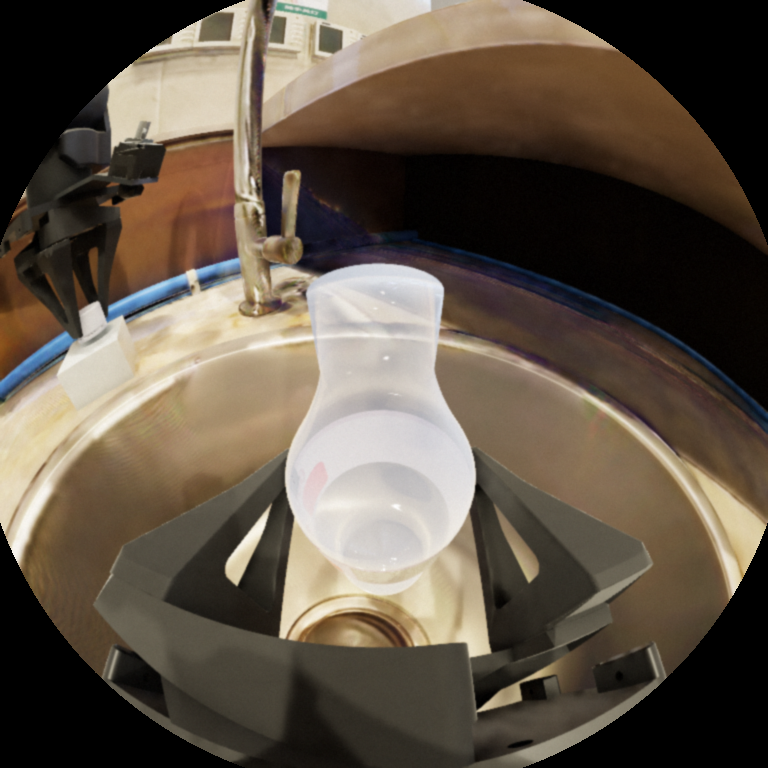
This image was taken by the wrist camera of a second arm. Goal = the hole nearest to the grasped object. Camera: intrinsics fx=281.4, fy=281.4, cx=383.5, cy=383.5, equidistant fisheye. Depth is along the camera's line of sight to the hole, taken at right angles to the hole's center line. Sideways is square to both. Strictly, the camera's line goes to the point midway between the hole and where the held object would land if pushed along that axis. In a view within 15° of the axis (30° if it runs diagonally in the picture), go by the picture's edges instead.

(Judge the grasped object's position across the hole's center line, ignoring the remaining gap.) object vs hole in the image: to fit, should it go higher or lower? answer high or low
high

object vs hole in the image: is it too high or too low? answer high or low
low
